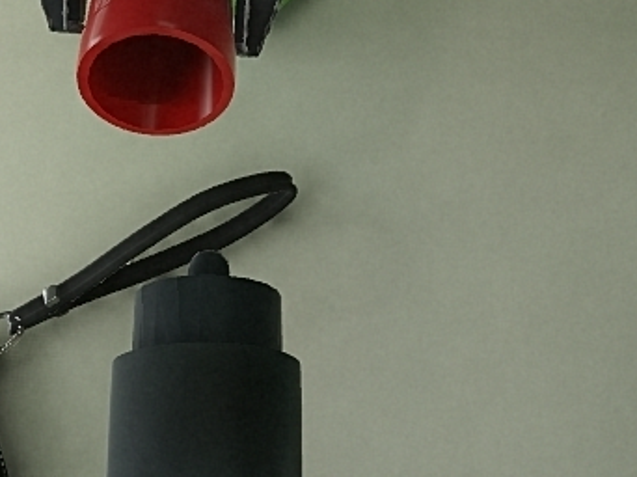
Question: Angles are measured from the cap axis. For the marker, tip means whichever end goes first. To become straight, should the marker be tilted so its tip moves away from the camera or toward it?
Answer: It should be tilted so its tip moves away from the camera.
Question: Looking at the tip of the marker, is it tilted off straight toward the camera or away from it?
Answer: Toward
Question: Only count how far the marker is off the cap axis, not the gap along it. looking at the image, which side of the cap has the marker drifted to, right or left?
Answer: right
